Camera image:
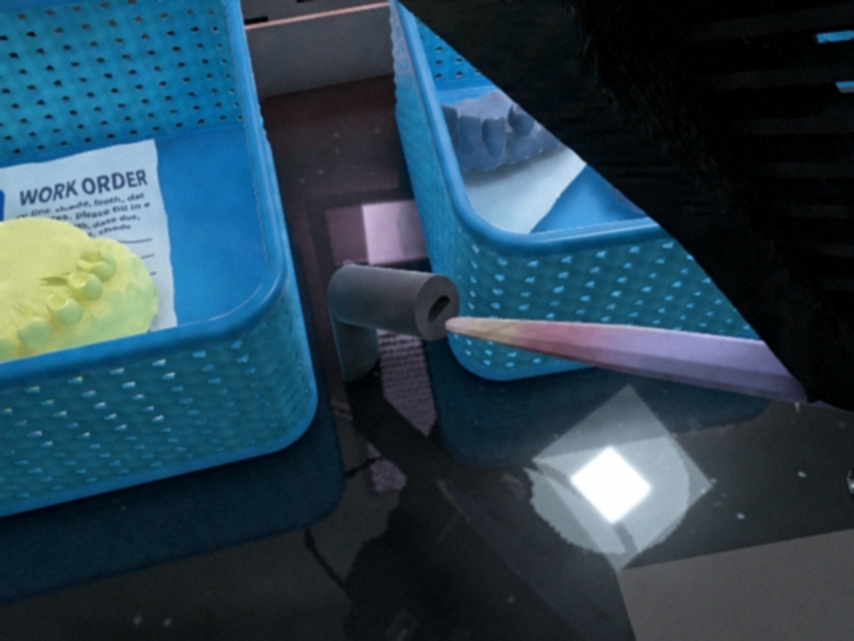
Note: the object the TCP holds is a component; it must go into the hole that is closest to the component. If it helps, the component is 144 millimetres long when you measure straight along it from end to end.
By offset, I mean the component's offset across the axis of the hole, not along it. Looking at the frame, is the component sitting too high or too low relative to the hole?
Too low
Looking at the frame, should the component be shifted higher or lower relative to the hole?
Higher
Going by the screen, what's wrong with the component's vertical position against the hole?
It's low
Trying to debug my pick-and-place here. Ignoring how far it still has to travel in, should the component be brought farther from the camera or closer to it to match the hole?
Closer
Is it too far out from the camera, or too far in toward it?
Too far out from the camera, 0.8 mm.
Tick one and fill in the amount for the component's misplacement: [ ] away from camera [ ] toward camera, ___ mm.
Away from camera, 0.8 mm
